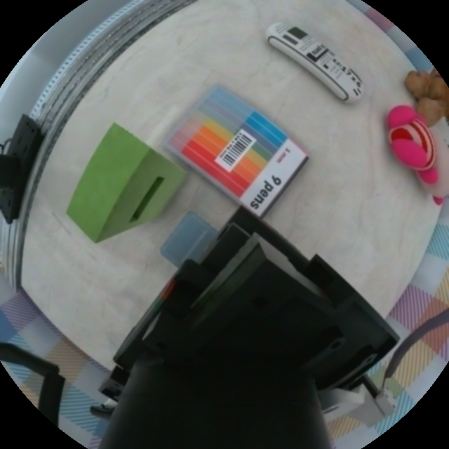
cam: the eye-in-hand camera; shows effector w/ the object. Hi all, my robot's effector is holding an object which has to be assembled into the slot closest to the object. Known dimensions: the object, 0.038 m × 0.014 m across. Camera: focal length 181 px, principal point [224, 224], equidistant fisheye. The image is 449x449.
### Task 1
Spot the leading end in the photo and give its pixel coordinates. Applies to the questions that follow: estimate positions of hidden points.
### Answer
[175, 230]

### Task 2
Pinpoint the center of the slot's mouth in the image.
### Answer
[146, 199]

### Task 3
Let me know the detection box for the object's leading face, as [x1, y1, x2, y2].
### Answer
[157, 209, 191, 250]

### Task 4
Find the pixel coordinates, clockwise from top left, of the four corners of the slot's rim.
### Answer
[158, 176], [165, 178], [137, 220], [128, 223]

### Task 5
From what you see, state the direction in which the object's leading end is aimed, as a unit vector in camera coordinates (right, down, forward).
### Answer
[-0.79, -0.62, -0.01]

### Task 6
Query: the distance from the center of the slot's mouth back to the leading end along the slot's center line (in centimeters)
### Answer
3.15

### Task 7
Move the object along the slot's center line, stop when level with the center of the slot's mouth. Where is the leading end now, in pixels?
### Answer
[142, 204]

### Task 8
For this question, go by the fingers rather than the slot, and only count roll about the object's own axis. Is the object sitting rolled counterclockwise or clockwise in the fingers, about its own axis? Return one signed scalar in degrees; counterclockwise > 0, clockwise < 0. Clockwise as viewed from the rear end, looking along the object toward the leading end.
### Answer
-17

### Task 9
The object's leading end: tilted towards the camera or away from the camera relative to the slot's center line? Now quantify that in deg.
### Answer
6° away

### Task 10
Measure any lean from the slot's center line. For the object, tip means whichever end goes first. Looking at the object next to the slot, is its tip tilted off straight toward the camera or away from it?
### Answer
Its tip is tilted off away from the camera.

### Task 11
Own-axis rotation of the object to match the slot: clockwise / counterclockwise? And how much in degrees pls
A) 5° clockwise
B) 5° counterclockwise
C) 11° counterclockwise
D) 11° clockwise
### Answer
C

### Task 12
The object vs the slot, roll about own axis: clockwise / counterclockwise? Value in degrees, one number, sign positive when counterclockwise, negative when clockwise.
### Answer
-11

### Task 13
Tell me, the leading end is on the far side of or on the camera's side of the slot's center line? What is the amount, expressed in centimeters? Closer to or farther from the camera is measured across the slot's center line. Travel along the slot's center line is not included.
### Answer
Hard to tell from this view: probably between 0.50 cm to the camera's side and 0.70 cm to the far side. A closer look or another angle would help.

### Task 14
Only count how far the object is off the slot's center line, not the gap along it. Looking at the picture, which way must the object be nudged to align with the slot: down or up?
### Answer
Up

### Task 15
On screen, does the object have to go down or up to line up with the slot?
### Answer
Up
